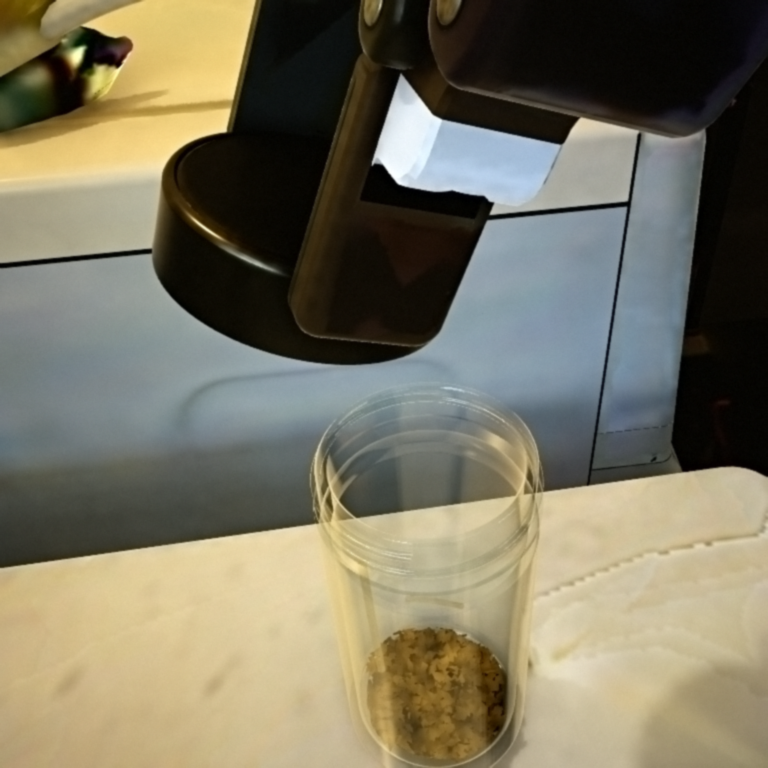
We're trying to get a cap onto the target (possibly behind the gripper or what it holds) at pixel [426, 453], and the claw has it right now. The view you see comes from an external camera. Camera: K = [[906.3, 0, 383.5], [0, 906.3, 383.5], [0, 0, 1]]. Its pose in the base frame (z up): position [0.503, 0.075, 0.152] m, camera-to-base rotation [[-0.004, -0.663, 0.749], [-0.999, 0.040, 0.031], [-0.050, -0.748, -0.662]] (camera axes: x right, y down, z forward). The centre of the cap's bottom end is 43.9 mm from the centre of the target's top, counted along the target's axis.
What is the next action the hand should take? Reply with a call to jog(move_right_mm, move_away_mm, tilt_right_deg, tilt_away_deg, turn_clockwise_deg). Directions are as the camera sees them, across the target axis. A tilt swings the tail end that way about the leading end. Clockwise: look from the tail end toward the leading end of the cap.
jog(19.7, -1.5, -18, -5, 0)
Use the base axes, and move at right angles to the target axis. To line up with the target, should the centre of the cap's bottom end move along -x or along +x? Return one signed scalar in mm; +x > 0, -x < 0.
0
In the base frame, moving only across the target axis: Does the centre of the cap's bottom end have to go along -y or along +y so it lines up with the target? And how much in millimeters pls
-y, 20 mm
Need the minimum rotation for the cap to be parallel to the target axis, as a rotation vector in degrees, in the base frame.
[-18, -5, 0]
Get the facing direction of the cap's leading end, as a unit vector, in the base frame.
[-0.09, 0.31, -0.95]
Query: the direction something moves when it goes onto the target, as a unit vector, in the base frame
[0.00, 0.00, -1.00]
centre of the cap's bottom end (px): x=303, y=274
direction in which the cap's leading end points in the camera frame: [-0.26, 0.78, 0.57]
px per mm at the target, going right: 5.0
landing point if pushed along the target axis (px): x=327, y=456
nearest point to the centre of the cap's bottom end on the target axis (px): x=421, y=270
